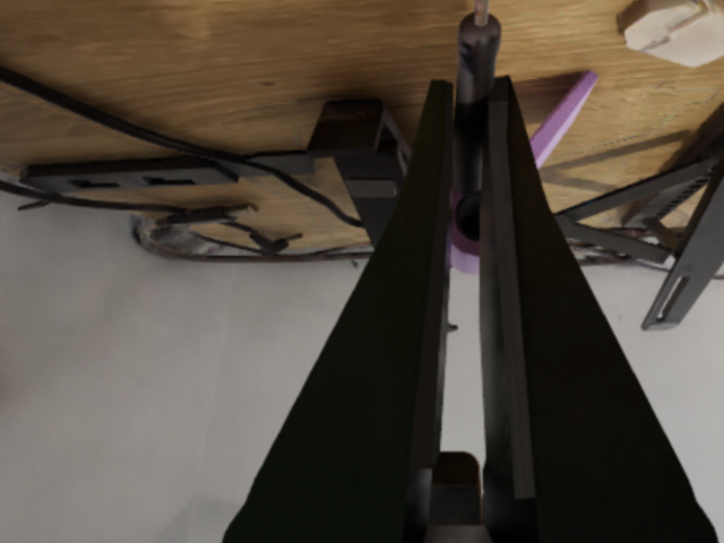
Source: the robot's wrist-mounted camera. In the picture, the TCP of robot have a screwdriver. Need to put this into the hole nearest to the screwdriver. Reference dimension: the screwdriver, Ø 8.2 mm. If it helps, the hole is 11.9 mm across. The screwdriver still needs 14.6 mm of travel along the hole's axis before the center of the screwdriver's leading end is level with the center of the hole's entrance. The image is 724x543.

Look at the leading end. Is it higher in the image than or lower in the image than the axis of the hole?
Higher

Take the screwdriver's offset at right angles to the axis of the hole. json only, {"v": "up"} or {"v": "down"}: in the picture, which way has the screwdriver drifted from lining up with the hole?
{"v": "up"}

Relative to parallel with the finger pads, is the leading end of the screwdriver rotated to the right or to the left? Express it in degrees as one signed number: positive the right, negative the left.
0

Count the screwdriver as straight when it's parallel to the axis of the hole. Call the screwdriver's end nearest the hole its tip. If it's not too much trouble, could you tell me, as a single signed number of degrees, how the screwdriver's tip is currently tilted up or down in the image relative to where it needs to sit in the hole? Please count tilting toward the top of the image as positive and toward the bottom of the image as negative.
-12°

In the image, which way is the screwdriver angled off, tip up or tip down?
Tip down
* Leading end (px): x=465, y=183
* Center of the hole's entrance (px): x=480, y=215
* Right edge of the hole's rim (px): x=501, y=215
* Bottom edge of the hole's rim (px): x=480, y=237
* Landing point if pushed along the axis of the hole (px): x=464, y=197
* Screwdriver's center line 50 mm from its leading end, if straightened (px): x=475, y=101
